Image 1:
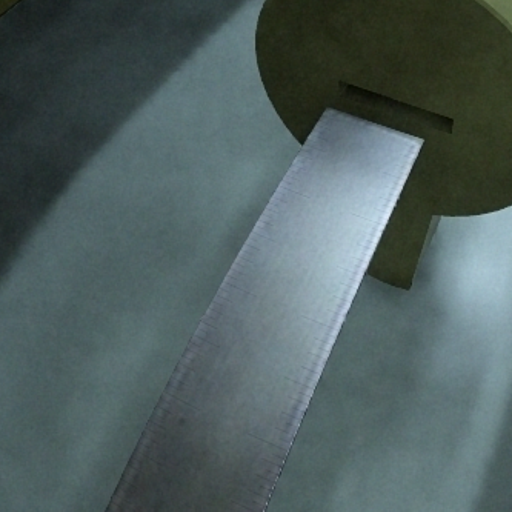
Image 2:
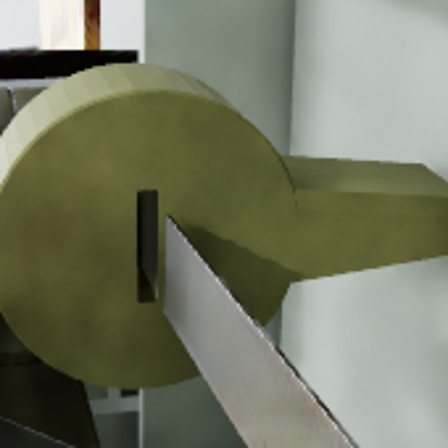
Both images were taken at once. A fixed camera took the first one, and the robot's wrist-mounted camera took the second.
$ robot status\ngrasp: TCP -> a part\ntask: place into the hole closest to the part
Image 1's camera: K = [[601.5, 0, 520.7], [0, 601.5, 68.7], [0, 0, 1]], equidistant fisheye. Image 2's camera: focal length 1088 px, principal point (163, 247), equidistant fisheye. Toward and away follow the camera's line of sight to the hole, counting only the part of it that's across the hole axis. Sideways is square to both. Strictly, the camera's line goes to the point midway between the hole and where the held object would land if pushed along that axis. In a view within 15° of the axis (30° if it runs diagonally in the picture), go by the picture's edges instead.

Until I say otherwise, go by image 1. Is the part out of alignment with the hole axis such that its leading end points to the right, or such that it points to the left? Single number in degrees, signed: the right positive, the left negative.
-2.8
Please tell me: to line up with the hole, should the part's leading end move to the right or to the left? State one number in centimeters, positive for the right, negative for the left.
0.2
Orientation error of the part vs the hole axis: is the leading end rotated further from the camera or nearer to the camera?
Nearer
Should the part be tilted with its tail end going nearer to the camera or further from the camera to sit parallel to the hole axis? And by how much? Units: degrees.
Nearer, 1.5 degrees
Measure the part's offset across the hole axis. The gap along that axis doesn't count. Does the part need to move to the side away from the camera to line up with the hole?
No
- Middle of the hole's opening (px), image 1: (394, 107)
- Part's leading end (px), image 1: (375, 124)
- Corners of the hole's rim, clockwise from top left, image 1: (338, 79), (453, 119), (451, 134), (339, 95)
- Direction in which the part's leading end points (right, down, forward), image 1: [0.22, -0.63, 0.74]
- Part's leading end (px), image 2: (166, 264)
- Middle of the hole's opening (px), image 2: (147, 247)
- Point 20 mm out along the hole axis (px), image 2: (162, 278)
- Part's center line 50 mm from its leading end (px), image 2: (224, 345)
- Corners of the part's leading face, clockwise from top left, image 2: (165, 214), (170, 214), (168, 312), (163, 312)
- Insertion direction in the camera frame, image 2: [-0.19, -0.35, 0.92]
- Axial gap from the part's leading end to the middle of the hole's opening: 0.3 cm
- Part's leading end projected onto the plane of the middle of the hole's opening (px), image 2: (164, 259)
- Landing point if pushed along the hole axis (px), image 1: (380, 114)
